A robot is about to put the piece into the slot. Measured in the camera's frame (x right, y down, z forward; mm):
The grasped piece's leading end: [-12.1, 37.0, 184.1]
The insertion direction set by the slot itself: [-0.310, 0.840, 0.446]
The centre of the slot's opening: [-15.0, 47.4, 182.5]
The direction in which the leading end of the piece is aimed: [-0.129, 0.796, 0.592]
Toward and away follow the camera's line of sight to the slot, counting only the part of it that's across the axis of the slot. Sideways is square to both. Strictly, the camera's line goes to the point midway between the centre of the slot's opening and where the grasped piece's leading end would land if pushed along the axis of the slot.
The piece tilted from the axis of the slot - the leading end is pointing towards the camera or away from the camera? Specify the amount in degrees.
10° away

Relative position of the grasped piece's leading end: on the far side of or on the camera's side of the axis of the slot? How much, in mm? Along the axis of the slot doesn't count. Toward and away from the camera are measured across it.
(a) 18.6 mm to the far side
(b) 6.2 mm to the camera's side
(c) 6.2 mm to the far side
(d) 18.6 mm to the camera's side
c

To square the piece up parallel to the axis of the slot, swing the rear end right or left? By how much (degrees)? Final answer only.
9° right
